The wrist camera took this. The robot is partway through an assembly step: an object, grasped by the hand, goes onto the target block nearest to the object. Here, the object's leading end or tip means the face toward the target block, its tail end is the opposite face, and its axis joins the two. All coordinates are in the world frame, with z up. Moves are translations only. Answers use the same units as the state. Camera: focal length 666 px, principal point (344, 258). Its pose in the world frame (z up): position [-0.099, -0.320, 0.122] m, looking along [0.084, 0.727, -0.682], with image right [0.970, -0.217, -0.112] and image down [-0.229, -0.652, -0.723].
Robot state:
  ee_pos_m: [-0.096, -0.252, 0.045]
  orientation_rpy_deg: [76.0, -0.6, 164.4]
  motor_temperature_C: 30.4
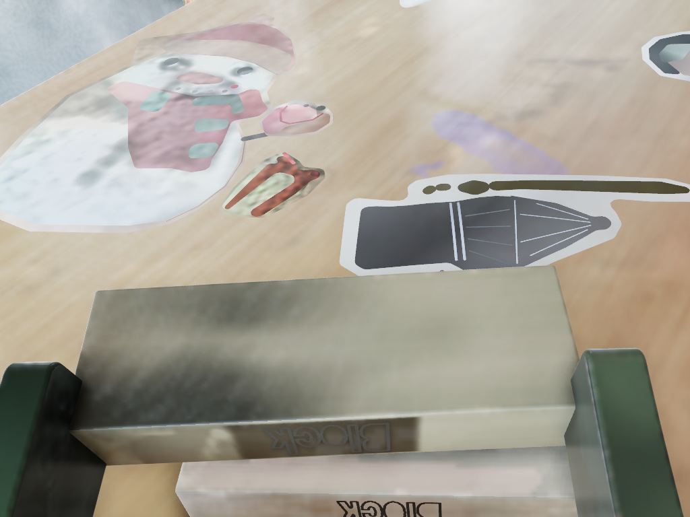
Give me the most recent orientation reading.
[76.0, -0.6, 164.4]
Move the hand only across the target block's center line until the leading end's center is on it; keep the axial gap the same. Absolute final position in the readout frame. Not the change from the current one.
[-0.088, -0.254, 0.045]
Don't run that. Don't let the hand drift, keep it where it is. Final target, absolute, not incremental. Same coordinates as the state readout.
[-0.096, -0.252, 0.045]
